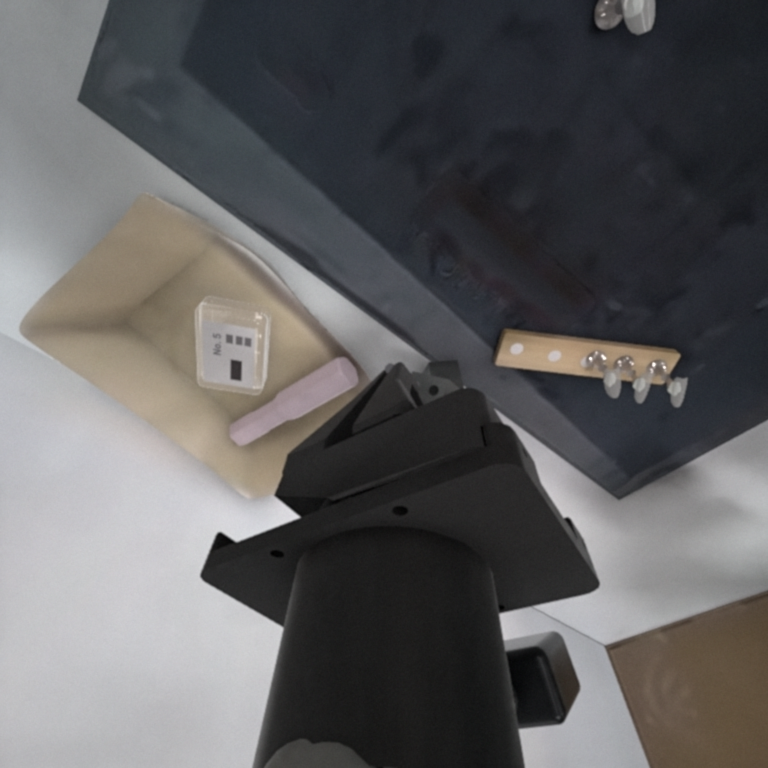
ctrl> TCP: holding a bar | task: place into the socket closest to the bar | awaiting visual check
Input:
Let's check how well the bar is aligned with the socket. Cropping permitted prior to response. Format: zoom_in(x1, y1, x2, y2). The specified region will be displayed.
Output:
zoom_in(370, 340, 470, 440)
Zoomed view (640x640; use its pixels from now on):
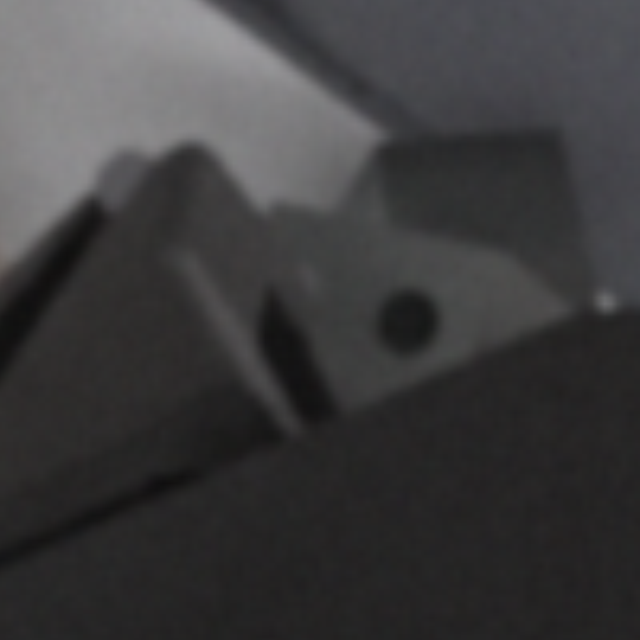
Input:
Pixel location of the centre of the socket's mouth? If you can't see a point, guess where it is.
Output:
x=407, y=322
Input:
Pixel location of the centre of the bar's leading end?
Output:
x=288, y=292
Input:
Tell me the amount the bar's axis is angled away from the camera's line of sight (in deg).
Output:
33.1°
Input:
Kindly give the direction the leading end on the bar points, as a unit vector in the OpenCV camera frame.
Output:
[0.51, 0.31, 0.80]
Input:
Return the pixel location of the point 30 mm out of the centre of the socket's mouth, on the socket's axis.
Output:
x=272, y=224
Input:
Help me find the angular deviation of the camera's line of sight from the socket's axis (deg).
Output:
23.8°
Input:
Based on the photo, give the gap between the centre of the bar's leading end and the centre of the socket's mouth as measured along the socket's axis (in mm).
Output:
10.3 mm
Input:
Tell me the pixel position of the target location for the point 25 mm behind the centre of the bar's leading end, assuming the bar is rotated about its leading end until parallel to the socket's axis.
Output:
x=162, y=206
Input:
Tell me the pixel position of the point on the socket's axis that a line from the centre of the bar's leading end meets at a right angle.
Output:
x=364, y=291
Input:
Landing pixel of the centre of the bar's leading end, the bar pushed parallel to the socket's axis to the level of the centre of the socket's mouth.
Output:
x=333, y=322
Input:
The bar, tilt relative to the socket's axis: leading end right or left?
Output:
Right
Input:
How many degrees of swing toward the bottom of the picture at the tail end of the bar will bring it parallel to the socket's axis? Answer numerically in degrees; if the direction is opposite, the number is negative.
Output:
+4.1
